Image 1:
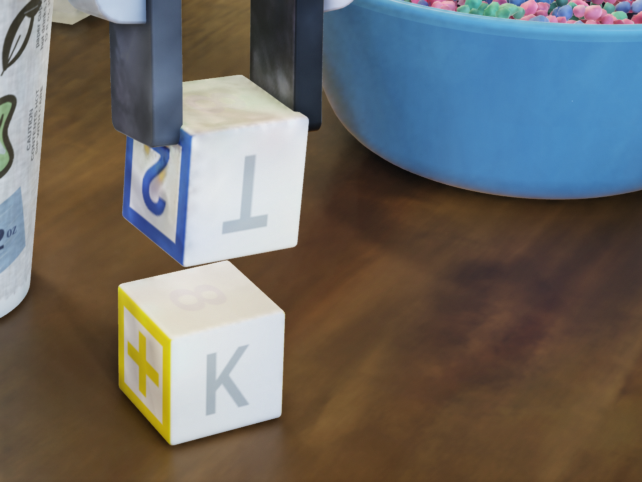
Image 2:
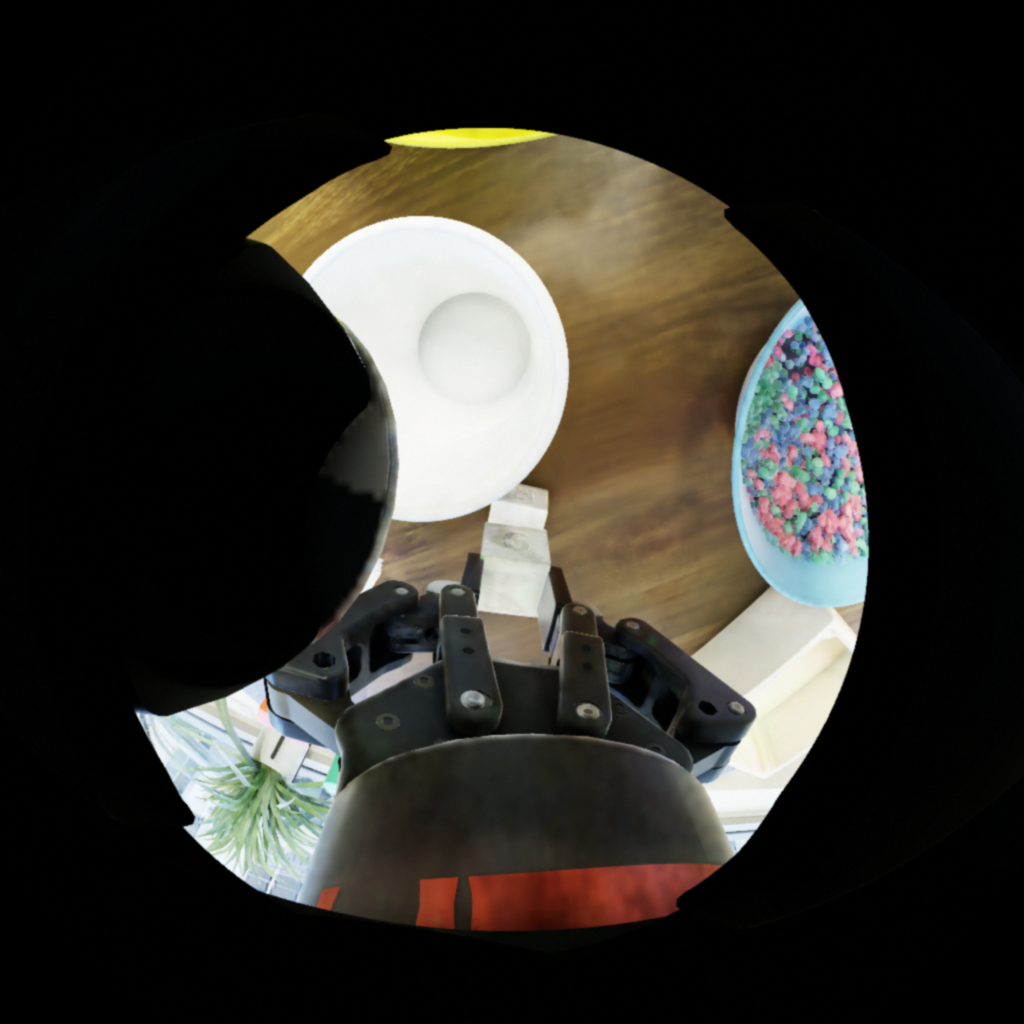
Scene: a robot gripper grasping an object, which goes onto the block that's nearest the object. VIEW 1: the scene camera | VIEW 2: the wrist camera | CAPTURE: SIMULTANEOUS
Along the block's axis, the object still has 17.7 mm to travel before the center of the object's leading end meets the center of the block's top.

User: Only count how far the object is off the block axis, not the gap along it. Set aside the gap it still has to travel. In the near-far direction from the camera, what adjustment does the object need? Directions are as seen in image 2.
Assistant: Move it nearer the camera.

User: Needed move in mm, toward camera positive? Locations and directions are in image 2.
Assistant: 3 mm

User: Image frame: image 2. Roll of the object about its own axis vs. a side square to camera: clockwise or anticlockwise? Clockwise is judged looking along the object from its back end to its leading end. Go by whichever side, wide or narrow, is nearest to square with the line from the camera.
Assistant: Clockwise

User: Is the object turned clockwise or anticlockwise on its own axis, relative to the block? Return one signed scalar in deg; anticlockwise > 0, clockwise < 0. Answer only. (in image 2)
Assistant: 3

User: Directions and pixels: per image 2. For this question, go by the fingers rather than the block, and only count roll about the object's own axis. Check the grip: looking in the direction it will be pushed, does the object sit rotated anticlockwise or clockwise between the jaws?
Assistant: It sits rotated anticlockwise between the jaws.

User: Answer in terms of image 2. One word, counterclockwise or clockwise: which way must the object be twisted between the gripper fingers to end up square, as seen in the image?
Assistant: clockwise
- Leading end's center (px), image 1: (208, 232)
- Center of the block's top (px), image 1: (200, 296)
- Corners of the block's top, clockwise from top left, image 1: (115, 282), (228, 257), (287, 311), (170, 339)
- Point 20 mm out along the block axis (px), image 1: (201, 219)
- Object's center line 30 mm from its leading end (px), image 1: (218, 108)
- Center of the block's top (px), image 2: (514, 529)
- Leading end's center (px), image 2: (511, 551)
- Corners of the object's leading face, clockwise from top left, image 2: (484, 520), (547, 528), (536, 579), (478, 572)
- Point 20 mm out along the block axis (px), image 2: (511, 549)
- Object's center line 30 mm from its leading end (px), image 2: (510, 587)
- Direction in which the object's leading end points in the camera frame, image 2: [0.02, -0.43, 0.90]
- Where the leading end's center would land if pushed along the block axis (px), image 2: (514, 534)
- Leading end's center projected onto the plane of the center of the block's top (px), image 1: (208, 301)

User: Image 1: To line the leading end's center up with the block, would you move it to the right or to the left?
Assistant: Left
